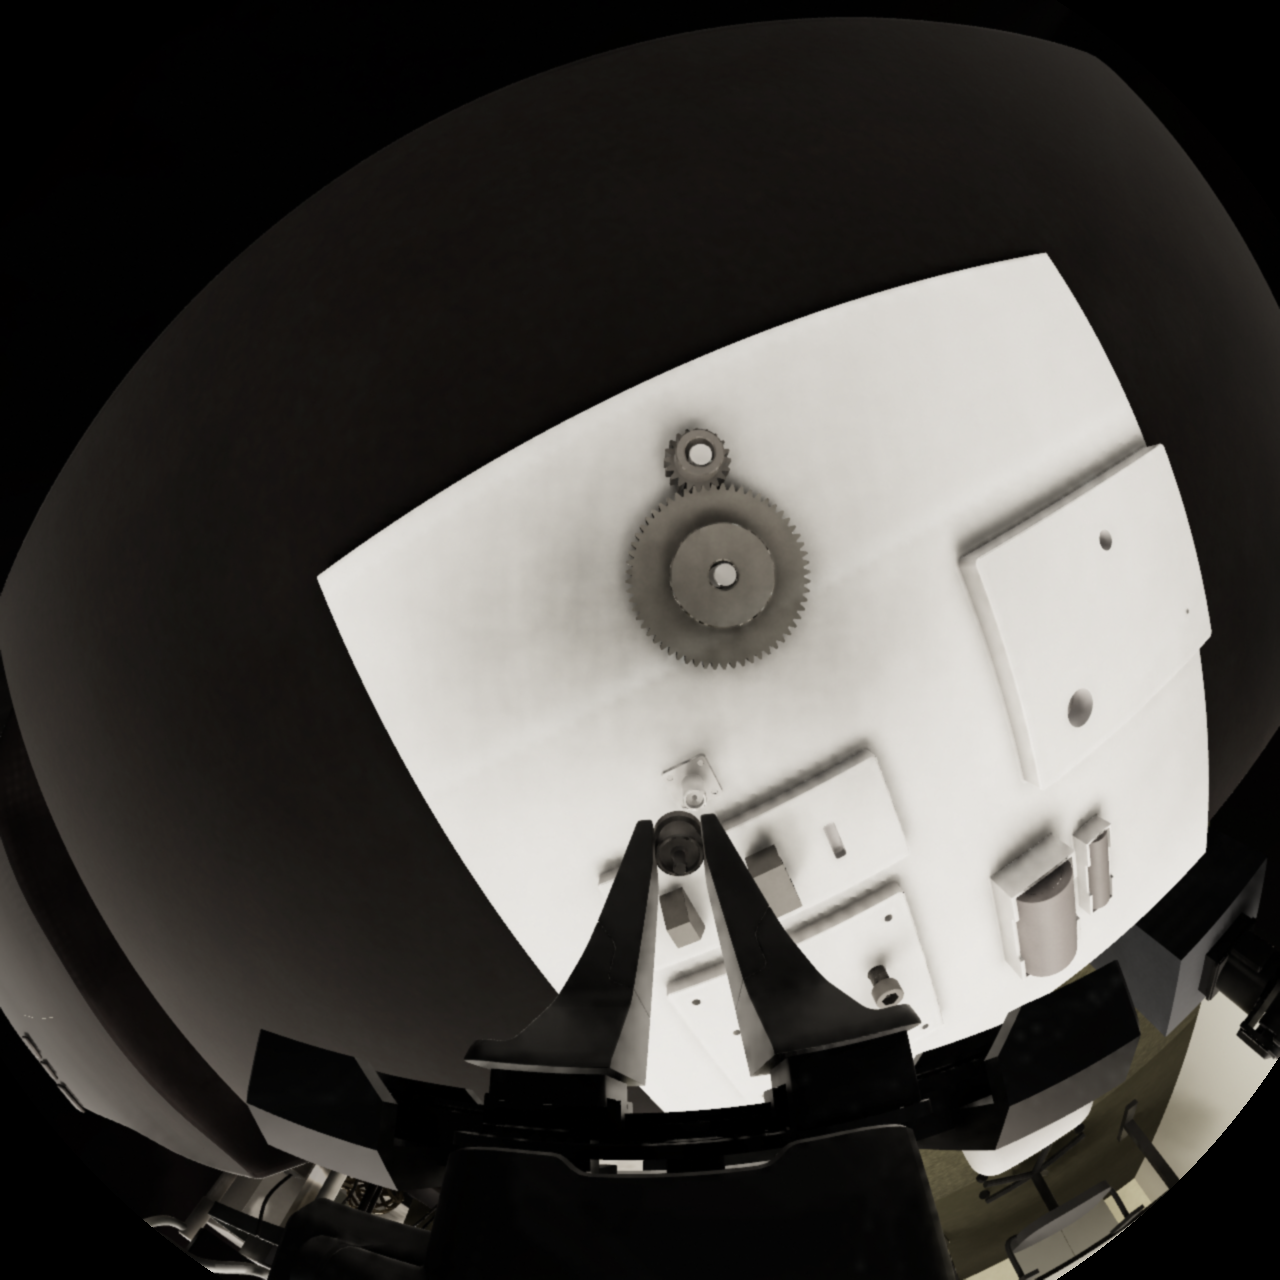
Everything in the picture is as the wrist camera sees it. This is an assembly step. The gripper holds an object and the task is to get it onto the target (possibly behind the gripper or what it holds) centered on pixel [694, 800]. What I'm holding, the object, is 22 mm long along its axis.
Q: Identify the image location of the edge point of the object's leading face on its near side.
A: (675, 810)

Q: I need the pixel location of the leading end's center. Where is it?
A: (678, 832)

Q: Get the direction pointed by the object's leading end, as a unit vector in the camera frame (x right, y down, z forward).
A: [0.04, -0.10, 0.99]

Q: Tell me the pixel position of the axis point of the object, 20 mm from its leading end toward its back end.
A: (680, 865)

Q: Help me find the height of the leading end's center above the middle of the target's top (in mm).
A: 24.6 mm

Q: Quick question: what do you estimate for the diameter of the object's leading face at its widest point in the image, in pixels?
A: 50 px

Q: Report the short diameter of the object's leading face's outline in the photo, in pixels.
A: 43 px

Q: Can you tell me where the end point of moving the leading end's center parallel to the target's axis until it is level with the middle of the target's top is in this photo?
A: (676, 800)

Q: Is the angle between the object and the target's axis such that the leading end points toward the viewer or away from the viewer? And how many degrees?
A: 0 degrees

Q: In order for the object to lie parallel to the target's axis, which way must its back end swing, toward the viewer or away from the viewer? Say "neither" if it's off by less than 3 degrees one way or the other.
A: neither

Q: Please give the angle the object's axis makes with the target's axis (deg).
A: 0 degrees
